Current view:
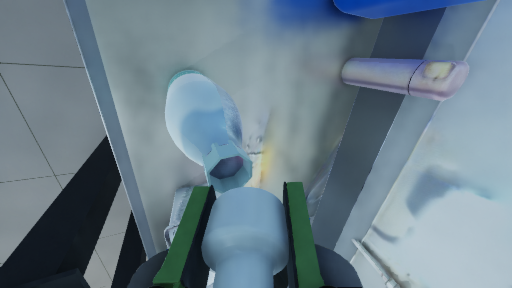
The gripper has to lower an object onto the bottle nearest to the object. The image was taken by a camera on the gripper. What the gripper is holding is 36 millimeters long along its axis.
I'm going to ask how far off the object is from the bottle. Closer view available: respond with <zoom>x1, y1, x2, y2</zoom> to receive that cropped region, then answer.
<zoom>120, 78, 330, 288</zoom>
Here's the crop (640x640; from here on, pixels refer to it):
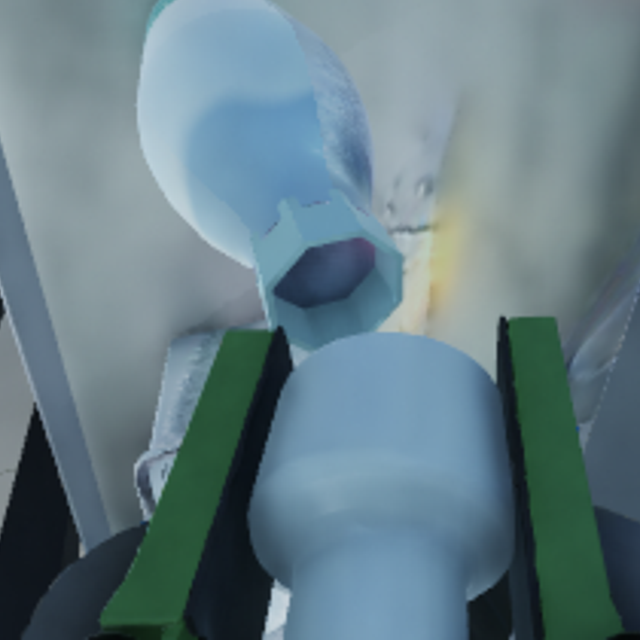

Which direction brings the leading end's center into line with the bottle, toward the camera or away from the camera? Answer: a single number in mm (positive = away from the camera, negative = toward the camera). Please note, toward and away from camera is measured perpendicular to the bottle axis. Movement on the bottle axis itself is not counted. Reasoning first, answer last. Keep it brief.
Leading end at (392, 411), bottle at (339, 295)
Gap along the axis ≈ 26.7 mm
Pushed straight on, it lands at (343, 308)
Its miss has a component of 13.5 px away from the camera
Scale that way ≈ 3.85 px/mm
Offset = 13.5 / 3.85 = 3.5 mm
So: -3.5

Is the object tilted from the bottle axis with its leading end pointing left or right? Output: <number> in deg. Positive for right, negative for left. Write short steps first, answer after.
Leading end at (392, 411)
20 mm back along its center line: (382, 545)
If it were straight, that would be at (450, 533)
The difference has a component of 66.5 px left
At about 8.42 px/mm, that's 66.5 / 8.42 = 7.9 mm
Its back end leans asin(7.9 / 20) = 23° that way, so its leading end points right
So: +23

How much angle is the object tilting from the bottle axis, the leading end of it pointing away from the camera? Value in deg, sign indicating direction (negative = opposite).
+8
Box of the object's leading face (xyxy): [282, 325, 502, 481]
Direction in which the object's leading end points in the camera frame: [0.02, -0.46, 0.89]
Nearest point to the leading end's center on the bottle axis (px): (387, 397)
